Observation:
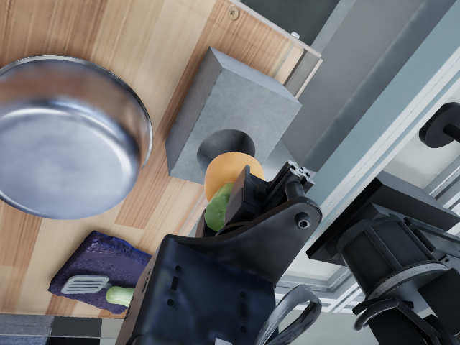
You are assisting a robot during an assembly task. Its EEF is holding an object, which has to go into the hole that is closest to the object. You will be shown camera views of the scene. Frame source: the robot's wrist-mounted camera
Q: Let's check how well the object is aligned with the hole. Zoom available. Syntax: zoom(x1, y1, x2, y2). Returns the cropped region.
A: zoom(170, 100, 290, 220)
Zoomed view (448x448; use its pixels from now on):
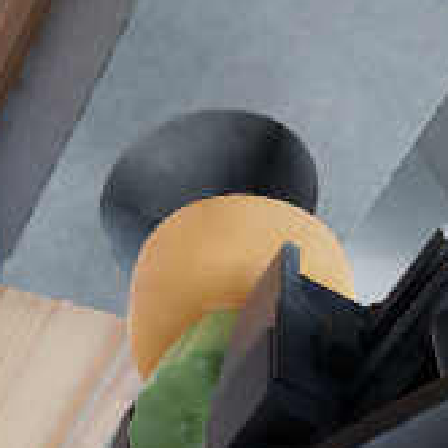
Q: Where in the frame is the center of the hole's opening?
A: [211, 205]
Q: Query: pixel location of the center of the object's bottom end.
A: [241, 284]
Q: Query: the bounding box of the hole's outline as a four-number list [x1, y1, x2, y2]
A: [99, 109, 318, 294]
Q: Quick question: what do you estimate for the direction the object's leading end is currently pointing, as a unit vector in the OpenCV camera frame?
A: [0.01, -0.52, 0.85]
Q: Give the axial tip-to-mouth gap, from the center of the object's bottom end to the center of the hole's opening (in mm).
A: 27.9
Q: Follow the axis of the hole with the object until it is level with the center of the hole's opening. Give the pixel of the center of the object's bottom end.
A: [207, 197]
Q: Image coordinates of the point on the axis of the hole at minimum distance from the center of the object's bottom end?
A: [245, 293]
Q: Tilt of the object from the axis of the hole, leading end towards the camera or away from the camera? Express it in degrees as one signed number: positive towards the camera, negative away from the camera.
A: -10
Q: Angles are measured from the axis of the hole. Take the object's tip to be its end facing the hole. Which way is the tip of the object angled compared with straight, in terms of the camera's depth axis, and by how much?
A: Away from the camera, 10°
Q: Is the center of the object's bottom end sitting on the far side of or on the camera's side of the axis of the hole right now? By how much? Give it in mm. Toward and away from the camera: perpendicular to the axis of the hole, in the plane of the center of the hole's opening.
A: 2.3 mm to the camera's side
